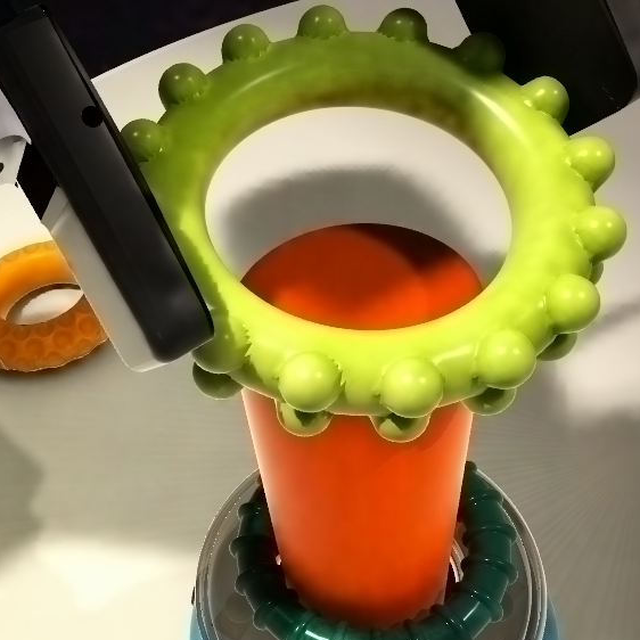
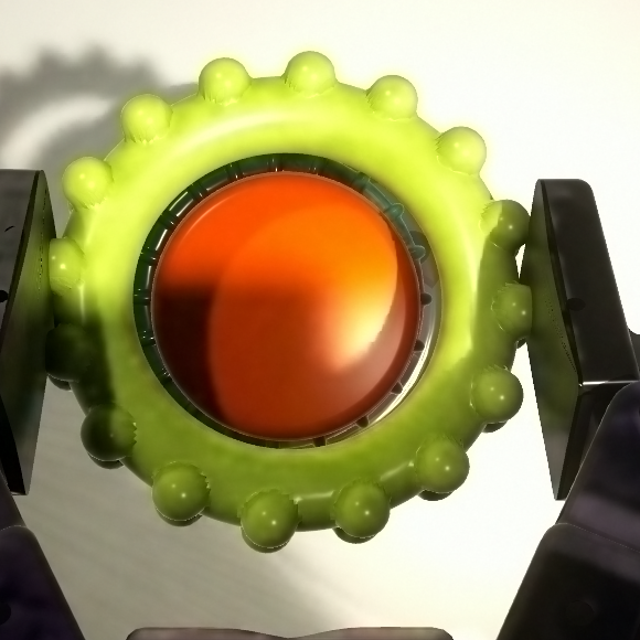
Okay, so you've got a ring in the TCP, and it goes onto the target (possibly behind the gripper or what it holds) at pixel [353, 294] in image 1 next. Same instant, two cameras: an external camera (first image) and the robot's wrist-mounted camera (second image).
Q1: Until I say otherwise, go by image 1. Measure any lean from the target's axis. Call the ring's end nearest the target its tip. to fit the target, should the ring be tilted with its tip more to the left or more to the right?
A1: right
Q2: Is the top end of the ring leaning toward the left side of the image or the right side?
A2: Right side
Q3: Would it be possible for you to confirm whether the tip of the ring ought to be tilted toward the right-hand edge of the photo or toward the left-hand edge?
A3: It ought to be tilted toward the right-hand edge.
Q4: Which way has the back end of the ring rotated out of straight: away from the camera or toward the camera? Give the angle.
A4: Toward the camera, 12°
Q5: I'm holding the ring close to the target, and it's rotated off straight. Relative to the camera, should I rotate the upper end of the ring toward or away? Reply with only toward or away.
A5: away
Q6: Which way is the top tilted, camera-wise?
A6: Toward the camera.
